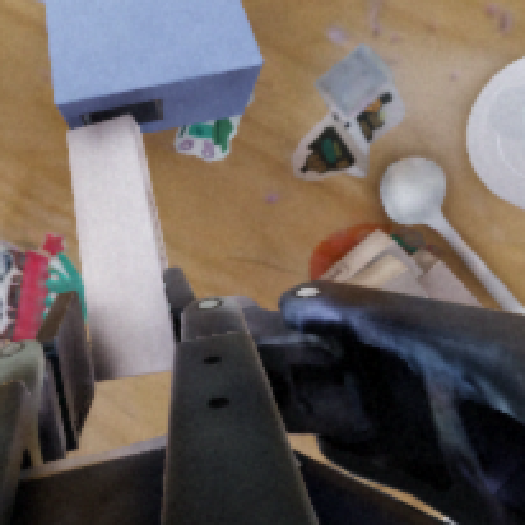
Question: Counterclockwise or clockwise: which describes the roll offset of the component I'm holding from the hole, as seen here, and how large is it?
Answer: Counterclockwise, 9.9°.

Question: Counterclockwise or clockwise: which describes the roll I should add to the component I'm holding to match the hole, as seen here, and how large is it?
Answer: Clockwise, 9.9°.

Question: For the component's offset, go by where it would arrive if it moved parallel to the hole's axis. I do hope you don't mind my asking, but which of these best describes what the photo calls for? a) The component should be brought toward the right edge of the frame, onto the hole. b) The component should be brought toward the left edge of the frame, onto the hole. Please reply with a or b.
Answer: a

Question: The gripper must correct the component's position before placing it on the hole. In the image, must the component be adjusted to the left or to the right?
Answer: To the right

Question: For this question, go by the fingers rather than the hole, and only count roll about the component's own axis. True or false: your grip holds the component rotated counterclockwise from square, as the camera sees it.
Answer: True

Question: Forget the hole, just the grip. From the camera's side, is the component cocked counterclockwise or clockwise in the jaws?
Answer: counterclockwise
